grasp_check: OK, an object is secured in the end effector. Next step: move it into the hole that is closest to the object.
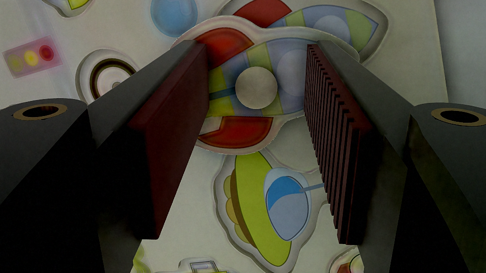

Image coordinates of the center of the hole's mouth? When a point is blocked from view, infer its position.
[283, 50]
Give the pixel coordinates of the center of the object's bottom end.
[247, 83]
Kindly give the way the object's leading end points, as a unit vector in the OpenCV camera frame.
[0.05, -0.35, 0.94]
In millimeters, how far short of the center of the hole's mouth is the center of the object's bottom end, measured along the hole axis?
Unclear when looking along the axis: about 6 to 22 mm. A look from the side would help.
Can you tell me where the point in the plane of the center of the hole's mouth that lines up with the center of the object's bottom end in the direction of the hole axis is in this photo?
[259, 72]
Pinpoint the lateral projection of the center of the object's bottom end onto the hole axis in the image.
[275, 58]
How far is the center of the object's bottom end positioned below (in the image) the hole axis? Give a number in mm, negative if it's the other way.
8.7
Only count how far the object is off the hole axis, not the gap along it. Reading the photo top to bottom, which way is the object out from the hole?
Toward the bottom
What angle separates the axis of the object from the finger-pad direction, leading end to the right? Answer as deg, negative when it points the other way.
0
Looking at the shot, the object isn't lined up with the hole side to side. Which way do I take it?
Right
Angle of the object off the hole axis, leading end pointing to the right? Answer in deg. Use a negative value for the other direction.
-11
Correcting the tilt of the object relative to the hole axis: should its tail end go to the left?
Yes
